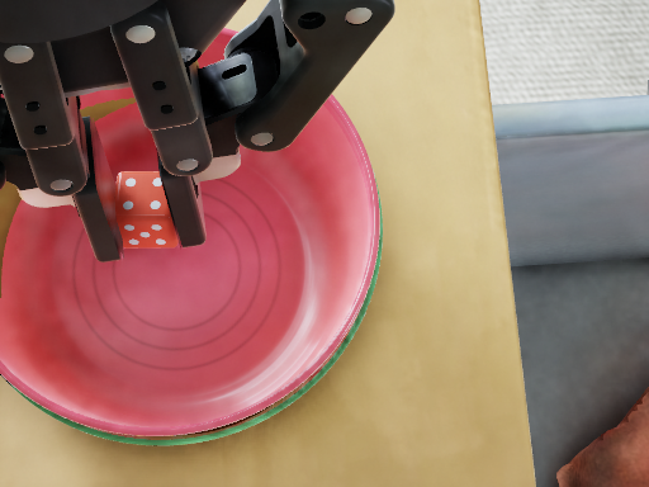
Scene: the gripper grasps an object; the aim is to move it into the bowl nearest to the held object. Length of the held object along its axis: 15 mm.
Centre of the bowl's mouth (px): [160, 218]
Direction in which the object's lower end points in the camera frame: [0.07, 0.53, 0.85]
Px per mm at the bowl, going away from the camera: 3.4

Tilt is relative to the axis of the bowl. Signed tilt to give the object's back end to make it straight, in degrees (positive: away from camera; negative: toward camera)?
-13°

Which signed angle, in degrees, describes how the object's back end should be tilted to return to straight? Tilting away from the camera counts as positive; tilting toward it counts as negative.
-13°
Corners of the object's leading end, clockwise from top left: [126, 201], [183, 201], [178, 250], [121, 250]
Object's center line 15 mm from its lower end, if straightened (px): [145, 206]

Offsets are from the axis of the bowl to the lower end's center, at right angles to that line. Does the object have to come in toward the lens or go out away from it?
out
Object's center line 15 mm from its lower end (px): [143, 194]
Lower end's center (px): [152, 225]
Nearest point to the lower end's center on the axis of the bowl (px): [153, 196]
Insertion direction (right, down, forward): [0.02, 0.32, 0.95]

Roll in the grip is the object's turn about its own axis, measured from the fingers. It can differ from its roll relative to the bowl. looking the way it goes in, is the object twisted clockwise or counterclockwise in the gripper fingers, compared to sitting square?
clockwise

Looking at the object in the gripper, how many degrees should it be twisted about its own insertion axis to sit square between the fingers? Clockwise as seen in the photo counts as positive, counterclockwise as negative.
-10°

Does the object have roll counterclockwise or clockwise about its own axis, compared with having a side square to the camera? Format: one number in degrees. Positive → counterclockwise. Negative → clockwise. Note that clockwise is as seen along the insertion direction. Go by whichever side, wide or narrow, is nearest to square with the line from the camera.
-19
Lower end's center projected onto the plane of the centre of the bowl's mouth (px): [159, 247]
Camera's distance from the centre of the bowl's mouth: 48.1 cm
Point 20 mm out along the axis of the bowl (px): [152, 193]
